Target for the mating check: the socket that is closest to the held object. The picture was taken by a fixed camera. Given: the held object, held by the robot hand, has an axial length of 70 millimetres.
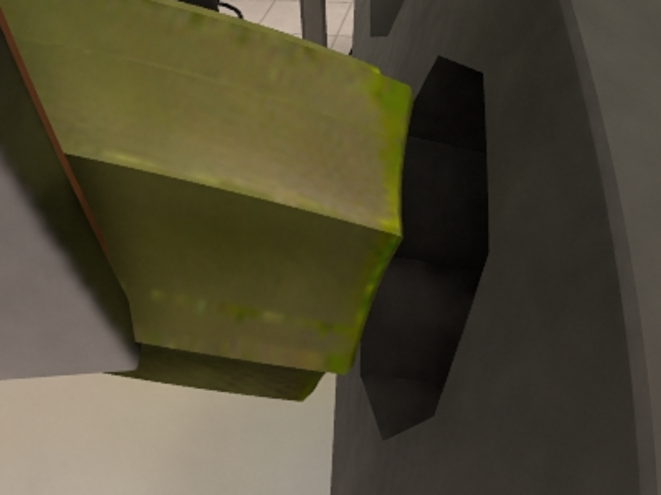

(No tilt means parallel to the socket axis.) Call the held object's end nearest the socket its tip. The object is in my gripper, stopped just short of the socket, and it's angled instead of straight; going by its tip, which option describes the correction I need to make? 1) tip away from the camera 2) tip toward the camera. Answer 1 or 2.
2
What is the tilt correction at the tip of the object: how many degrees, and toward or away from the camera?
5° toward the camera
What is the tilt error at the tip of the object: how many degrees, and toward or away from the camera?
5° away from the camera
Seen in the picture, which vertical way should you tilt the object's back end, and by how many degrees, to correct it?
Down, 5°
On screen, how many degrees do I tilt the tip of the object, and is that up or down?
5°, up
